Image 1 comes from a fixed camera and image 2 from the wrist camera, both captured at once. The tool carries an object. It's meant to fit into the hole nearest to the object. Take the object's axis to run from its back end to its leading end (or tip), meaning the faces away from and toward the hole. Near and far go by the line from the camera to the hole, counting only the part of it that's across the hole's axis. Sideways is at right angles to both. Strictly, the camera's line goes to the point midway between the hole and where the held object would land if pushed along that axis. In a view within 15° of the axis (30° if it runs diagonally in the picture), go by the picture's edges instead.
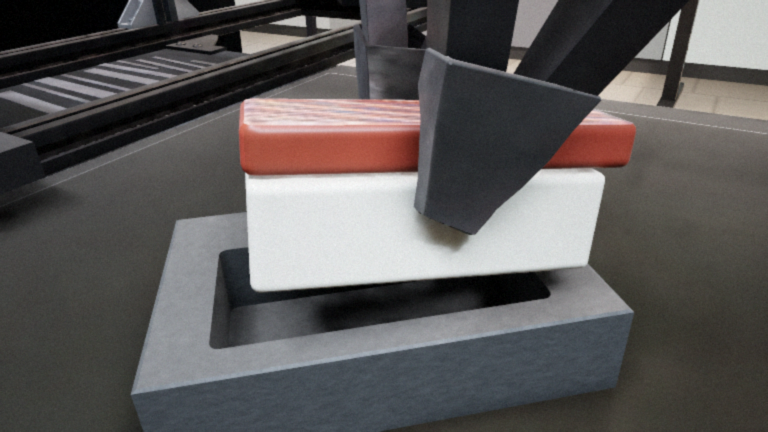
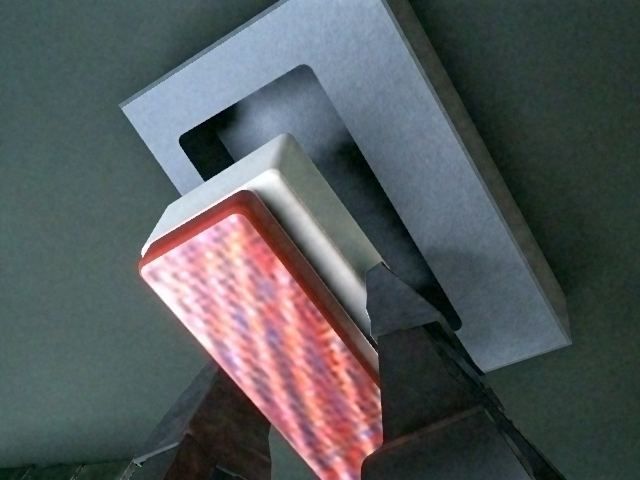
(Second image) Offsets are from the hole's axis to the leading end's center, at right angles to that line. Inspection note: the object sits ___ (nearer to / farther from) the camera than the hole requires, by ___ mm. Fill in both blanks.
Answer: Farther from, 7.8 mm

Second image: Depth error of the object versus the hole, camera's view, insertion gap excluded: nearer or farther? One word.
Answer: farther

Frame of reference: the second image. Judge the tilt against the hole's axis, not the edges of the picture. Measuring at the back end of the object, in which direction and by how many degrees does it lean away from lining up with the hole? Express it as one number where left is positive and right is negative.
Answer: -8°

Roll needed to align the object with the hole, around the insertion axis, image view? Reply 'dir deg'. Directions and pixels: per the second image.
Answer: cw 2

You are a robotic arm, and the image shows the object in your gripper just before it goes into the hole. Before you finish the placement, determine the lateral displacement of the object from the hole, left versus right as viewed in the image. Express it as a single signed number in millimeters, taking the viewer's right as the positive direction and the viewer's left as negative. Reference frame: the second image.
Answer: +3.8 mm

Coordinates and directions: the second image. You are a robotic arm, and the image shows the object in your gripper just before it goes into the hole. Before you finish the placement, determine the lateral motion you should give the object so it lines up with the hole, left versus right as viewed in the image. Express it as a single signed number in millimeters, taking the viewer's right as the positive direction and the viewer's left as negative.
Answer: -3.8 mm
